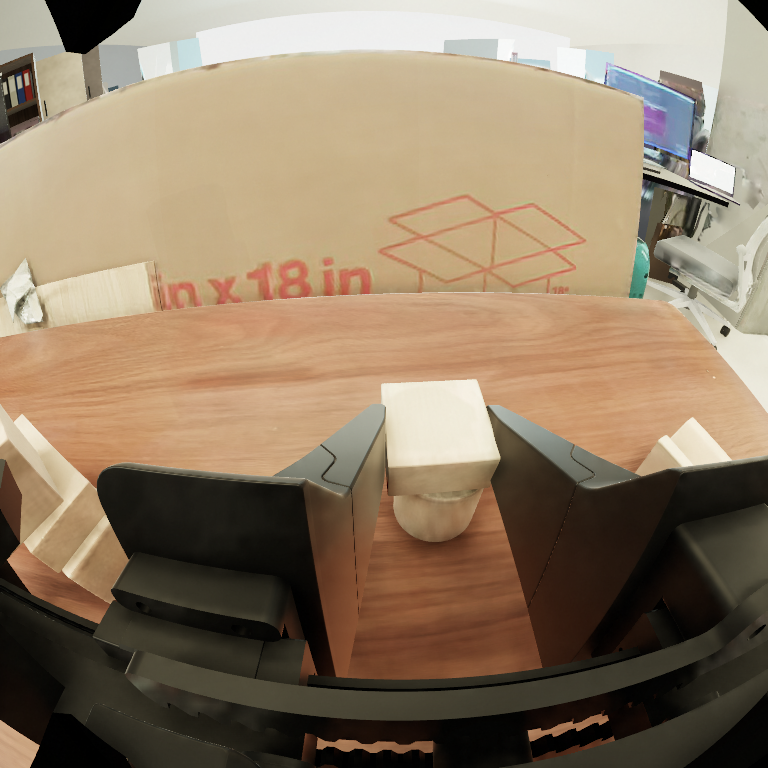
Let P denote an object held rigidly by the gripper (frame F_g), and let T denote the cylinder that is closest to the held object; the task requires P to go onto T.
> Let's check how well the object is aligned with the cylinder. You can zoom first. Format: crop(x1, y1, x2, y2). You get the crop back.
crop(350, 380, 540, 570)
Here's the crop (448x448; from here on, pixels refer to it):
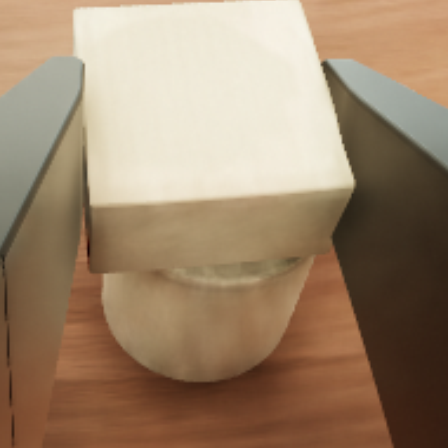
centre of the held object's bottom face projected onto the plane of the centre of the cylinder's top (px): [193, 177]
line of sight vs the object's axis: 36 degrees
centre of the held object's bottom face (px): [195, 167]

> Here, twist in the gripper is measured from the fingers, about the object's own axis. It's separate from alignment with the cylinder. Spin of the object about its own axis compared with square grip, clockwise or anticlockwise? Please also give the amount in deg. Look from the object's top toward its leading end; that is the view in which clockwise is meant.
5 degrees anticlockwise
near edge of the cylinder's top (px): [203, 280]

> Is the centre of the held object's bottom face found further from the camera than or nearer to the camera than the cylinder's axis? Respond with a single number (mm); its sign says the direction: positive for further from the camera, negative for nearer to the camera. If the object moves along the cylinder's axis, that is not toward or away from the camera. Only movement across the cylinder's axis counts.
0
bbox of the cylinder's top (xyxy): [107, 99, 332, 281]
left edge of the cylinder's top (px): [109, 162]
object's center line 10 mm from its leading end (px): [203, 117]
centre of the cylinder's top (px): [221, 184]
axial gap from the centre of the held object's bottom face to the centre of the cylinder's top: 2 mm

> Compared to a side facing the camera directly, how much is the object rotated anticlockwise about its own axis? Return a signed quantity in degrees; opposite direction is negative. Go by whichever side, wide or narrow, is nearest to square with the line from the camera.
+16
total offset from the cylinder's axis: 4 mm
